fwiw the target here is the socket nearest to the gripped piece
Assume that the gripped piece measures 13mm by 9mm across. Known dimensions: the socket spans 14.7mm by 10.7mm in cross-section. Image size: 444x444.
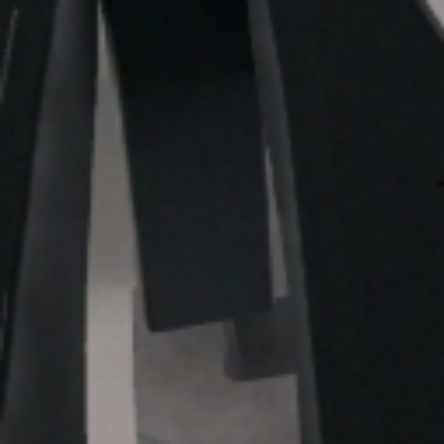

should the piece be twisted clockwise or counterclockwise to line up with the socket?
clockwise
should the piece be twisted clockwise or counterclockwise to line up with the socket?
clockwise
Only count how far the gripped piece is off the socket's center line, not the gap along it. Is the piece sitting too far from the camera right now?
No
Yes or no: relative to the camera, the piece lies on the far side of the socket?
No
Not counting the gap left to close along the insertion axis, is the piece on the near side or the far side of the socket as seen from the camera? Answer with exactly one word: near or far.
near
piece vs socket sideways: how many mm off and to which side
7.6 mm, left
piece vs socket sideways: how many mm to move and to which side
7.6 mm, right
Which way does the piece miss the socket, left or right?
left
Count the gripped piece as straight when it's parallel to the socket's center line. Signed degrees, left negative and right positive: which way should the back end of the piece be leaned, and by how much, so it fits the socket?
-6°
